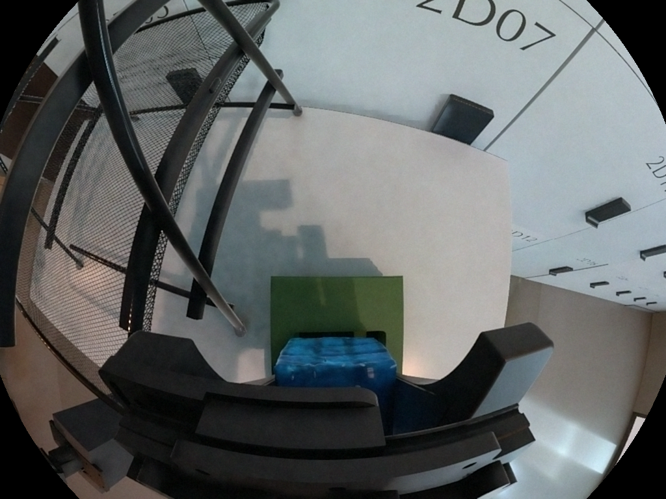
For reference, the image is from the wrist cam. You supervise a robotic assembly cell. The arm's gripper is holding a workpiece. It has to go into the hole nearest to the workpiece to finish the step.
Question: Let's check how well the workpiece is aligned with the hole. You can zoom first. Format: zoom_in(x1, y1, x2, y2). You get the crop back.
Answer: zoom_in(240, 250, 440, 450)
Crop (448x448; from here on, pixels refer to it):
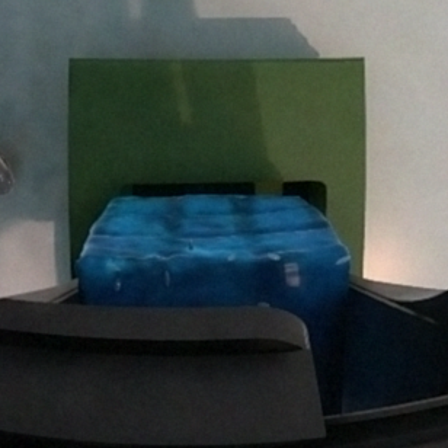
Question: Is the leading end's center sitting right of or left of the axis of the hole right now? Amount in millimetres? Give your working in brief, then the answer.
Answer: Leading end at (208, 280), hole at (224, 275)
Gap along the axis ≈ 3.4 mm
Pushed straight in, it lands at (208, 277)
Its miss has a component of 15.6 px left
Scale that way ≈ 3.07 px/mm
Offset = 15.6 / 3.07 = 5.1 mm
=> Left, 5.1 mm
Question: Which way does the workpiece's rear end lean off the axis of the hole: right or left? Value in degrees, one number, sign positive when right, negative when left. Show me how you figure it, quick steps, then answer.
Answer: Leading end at (208, 280)
20 mm back along its center line: (209, 303)
If it were straight, that would be at (209, 302)
The difference has a component of 0.4 px right
At about 3.51 px/mm, that's 0.4 / 3.51 = 0.1 mm
Its rear end leans asin(0.1 / 20) = 0° that way
=> 0
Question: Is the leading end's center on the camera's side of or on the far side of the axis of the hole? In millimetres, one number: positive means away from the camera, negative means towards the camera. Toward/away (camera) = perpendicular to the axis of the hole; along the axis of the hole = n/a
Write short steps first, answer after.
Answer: Leading end at (208, 280), hole at (224, 275)
Gap along the axis ≈ 3.4 mm
Pushed straight in, it lands at (208, 277)
Its miss has a component of 0.2 px away from the camera
Scale that way ≈ 2.79 px/mm
Offset = 0.2 / 2.79 = 0.1 mm
=> +0.1
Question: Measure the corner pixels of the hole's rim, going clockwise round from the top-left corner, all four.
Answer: (120, 181), (326, 179), (321, 354), (124, 357)
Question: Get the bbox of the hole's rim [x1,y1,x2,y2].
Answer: [120, 179, 326, 357]
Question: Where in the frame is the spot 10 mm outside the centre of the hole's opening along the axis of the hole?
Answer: (225, 285)
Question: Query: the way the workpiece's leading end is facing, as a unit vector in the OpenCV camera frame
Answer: [-0.02, 0.15, 0.99]
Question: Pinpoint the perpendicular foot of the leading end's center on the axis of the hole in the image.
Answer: (224, 279)
